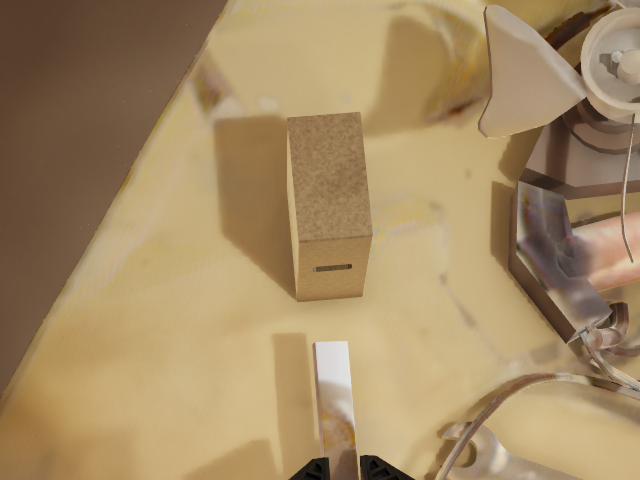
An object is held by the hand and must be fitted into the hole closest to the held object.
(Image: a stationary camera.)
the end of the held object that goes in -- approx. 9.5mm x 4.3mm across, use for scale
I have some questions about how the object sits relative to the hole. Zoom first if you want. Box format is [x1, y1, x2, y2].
[150, 170, 460, 480]
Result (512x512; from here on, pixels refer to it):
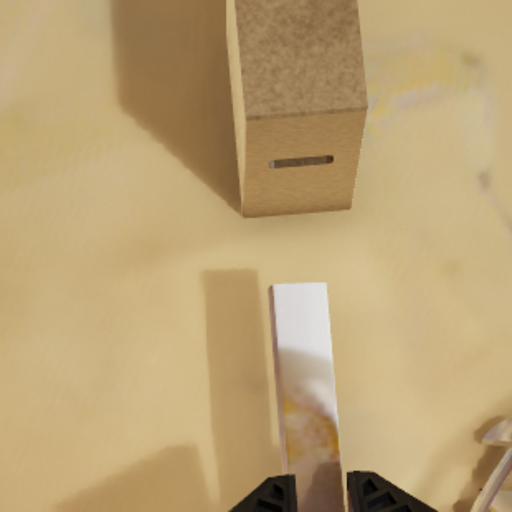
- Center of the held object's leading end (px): (296, 285)
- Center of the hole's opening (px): (301, 161)
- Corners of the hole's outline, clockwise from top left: (269, 160), (334, 154), (333, 163), (268, 168)
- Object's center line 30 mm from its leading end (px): (312, 466)
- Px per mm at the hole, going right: 6.0
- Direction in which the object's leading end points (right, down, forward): [-0.08, -0.96, 0.26]
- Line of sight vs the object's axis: 78°
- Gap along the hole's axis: 0.020 m
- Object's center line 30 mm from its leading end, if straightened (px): (313, 466)

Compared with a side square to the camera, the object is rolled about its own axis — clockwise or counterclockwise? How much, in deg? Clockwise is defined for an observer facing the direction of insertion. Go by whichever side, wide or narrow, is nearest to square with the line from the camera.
Clockwise, 13°

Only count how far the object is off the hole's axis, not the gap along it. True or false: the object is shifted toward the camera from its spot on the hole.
False

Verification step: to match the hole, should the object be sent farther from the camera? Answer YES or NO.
NO

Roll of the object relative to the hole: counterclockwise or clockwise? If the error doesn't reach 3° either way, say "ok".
Clockwise

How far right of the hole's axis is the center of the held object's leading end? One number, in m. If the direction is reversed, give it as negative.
-0.003

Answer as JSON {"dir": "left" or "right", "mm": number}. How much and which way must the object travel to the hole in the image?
{"dir": "right", "mm": 3}

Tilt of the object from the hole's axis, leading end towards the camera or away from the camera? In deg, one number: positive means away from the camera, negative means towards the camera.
-1
